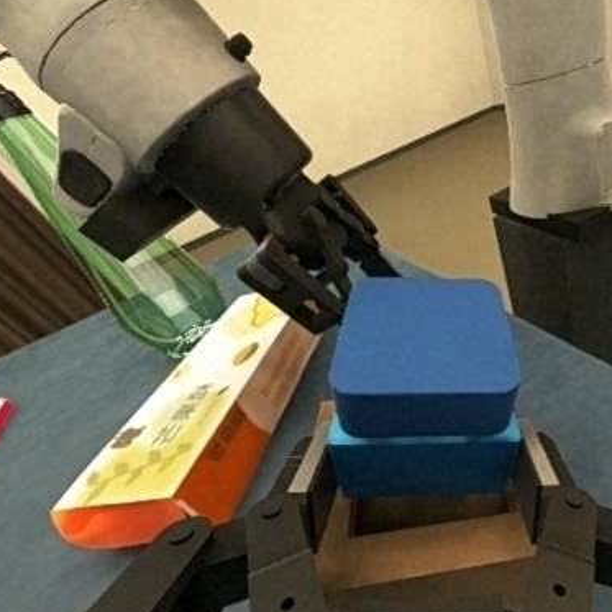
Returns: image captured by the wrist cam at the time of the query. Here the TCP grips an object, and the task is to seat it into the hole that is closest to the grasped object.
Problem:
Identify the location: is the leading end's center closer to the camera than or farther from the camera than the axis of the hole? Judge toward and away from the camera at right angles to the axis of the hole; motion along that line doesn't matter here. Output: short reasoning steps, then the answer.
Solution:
Leading end at (426, 423), hole at (429, 457)
Gap along the axis ≈ 13.5 mm
Pushed straight in, it lands at (426, 447)
Its miss has a component of 10.7 px farther from the camera
Scale that way ≈ 1.6 px/mm
Offset = 10.7 / 1.6 = 6.7 mm
So: Farther

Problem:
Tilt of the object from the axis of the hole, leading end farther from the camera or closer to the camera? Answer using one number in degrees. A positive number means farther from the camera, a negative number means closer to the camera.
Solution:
17

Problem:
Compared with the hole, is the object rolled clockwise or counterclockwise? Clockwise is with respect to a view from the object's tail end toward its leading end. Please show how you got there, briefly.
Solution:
Across its leading end, its midline runs from (354, 424) to (495, 422)
Matched to the hole, that would run from (354, 431) to (494, 415)
So it's rolled about 6° clockwise
So: Clockwise

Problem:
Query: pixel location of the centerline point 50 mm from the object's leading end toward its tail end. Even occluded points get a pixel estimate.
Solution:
(426, 344)

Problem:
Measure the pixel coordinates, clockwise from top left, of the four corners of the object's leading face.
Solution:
(364, 370), (487, 369), (506, 493), (341, 498)

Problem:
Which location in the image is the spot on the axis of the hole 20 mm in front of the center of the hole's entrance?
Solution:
(428, 421)

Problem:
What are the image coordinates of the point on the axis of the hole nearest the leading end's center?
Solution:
(429, 433)

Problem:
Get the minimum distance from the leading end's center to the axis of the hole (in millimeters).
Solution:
6.8 mm
